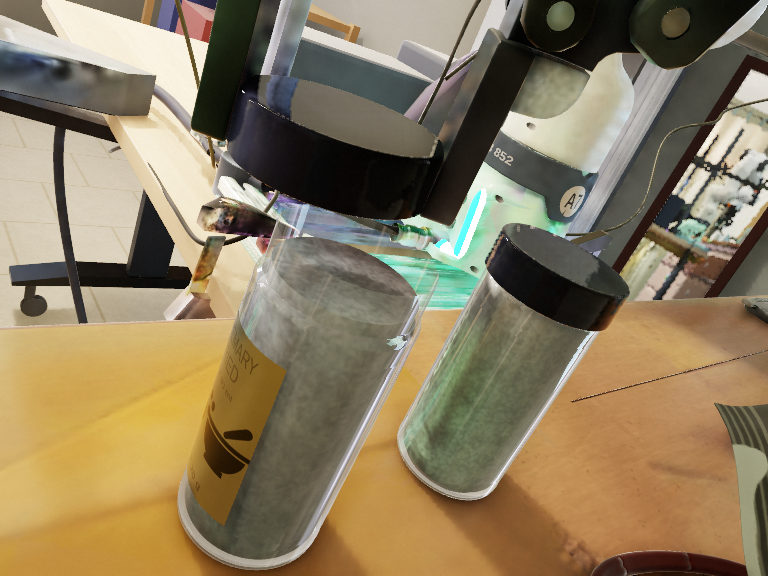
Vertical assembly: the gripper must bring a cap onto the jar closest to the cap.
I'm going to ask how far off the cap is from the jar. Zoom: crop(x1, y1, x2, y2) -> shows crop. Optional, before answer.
crop(50, 10, 460, 420)
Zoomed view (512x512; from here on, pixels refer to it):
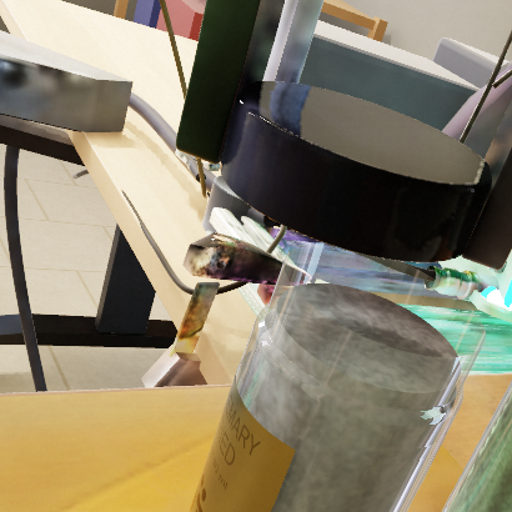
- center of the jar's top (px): (371, 333)
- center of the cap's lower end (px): (349, 201)
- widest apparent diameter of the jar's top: 196 px
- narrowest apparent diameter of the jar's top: 85 px
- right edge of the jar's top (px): (462, 369)
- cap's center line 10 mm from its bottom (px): (366, 146)
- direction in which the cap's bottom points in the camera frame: [-0.32, 0.83, 0.46]
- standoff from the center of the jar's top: 2.18 cm
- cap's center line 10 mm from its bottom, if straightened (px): (369, 147)
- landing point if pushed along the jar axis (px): (309, 307)
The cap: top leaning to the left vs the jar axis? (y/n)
yes
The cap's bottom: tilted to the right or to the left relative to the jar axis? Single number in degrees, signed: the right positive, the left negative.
3
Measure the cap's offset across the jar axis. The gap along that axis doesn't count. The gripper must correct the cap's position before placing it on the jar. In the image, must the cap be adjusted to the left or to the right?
To the right
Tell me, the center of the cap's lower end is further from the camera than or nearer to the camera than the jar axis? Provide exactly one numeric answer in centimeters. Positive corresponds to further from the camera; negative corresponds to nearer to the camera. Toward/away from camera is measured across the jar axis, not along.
0.07
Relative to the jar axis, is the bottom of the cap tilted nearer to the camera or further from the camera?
further
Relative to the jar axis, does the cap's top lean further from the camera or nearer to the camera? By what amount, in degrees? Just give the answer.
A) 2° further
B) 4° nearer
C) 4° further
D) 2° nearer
D
